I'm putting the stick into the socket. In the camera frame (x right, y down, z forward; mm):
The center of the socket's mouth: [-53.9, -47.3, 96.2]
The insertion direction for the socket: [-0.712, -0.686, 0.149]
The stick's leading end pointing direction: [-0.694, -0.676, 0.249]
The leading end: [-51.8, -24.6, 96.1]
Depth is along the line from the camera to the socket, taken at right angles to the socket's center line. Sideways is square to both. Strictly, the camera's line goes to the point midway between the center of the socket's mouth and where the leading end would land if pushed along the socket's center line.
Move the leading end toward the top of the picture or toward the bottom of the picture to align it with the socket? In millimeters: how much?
up, 14 mm
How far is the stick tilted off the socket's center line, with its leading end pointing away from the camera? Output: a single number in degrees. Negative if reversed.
6
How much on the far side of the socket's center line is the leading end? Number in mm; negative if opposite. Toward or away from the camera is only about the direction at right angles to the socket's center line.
4
